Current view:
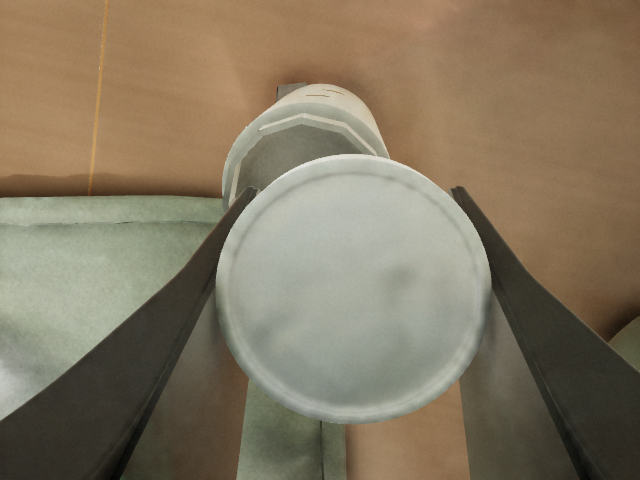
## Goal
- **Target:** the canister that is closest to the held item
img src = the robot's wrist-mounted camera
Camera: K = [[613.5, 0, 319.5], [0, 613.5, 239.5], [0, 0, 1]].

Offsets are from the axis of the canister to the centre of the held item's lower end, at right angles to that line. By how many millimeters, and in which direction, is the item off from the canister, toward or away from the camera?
4.4 mm away from the camera
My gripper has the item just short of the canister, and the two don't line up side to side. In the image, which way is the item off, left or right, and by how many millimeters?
Right, 10.4 mm
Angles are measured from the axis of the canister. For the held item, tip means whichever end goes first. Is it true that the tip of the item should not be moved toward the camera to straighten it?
No
